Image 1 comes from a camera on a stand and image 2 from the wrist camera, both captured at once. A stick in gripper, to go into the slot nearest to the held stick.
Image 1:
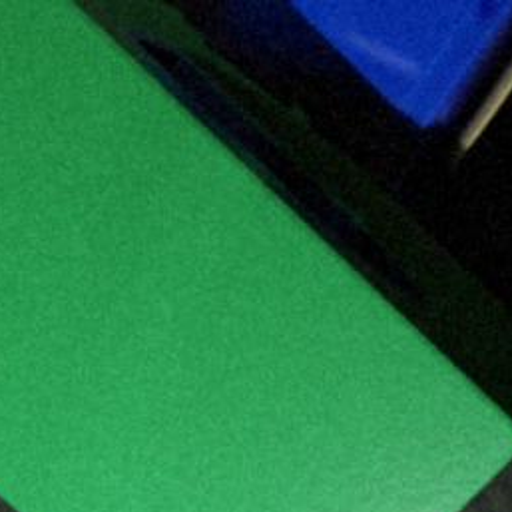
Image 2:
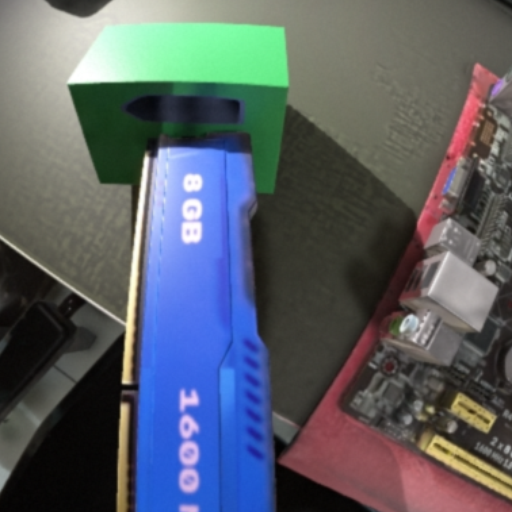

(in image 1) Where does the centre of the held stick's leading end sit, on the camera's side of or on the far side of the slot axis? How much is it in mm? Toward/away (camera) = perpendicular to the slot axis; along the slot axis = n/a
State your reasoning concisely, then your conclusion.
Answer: Image 1: leading end at (305, 122), slot at (292, 176)
Image 2: leading end at (197, 137), slot at (180, 109)
Let g be the gap along the axis, d the offset away from image 1's camera, and s the offset to the right in image 1
s ≈ -2.5 mm
In image 1 it looks 5.7 mm out along the axis: 0.98 g + 0.21 d = 5.7
In image 2 it looks 7.6 mm across the axis (right is positive): 0.57 d - 0.82 s = 7.6
Solving: g = 3.7 mm, d = 9.7 mm
Answer: far side, 9.7 mm
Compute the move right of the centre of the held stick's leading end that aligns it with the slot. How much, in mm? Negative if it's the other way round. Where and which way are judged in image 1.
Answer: 2.5
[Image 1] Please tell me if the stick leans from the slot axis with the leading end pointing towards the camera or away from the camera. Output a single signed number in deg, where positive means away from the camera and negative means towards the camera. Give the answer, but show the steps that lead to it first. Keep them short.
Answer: If it were straight, the stick would be seen about 81° from end-on
It's seen about 85° from end-on
Its back end leans 85 - 81 = 4° away from the camera, so its leading end points towards the camera
Answer: -4
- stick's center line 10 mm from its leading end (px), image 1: (355, 48)
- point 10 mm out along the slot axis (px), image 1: (353, 105)
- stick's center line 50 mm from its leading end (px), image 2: (195, 275)
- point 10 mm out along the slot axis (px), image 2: (175, 128)
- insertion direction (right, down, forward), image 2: [0.11, -0.85, 0.52]
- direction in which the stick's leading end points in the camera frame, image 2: [-0.01, -0.87, 0.49]
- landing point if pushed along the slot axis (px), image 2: (199, 130)
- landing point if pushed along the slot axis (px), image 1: (285, 147)
